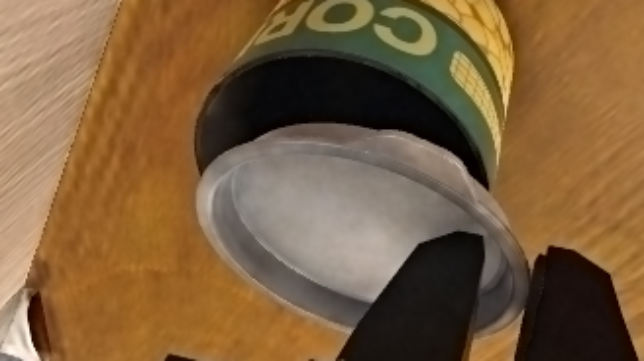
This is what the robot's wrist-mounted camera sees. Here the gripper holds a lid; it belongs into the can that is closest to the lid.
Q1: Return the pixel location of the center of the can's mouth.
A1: (338, 184)
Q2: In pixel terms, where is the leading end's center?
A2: (368, 226)
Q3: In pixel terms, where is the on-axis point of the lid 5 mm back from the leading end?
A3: (361, 246)
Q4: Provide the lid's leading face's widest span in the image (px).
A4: 297 px
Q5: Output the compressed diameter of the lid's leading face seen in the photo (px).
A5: 162 px
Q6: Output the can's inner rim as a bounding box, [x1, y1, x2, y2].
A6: [199, 56, 484, 284]
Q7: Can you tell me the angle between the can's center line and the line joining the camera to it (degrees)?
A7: 44°
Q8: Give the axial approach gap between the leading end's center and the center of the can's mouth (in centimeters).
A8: 0.86 cm
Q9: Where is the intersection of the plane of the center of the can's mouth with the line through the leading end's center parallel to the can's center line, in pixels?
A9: (378, 198)
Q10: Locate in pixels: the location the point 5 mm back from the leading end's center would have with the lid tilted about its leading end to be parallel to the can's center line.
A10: (362, 243)
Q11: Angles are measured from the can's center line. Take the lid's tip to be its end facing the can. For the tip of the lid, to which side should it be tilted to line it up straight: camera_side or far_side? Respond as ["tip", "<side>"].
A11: ["tip", "far_side"]
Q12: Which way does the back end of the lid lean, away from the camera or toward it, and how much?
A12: Away from the camera, 11 degrees.
